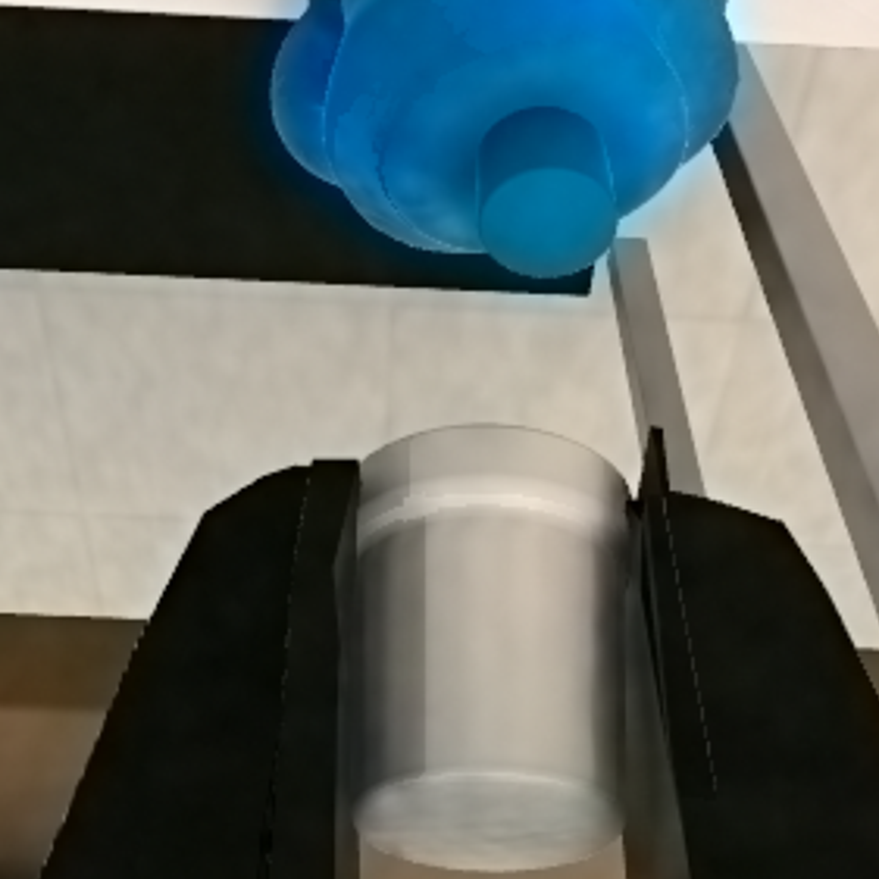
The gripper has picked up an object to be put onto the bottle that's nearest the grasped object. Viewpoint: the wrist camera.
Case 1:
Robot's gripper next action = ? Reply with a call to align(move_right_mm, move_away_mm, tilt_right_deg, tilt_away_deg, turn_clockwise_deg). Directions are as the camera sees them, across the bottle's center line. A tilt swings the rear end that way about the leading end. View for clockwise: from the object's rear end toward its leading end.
align(7.8, -3.3, 1, -7, 0)
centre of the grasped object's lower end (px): (485, 505)
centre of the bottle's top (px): (548, 226)
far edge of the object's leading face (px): (494, 577)
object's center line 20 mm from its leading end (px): (487, 765)
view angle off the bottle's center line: 39 degrees
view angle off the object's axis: 60 degrees
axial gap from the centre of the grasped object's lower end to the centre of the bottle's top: 32.9 mm
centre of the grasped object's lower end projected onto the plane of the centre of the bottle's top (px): (478, 254)
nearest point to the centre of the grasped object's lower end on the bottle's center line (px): (576, 475)
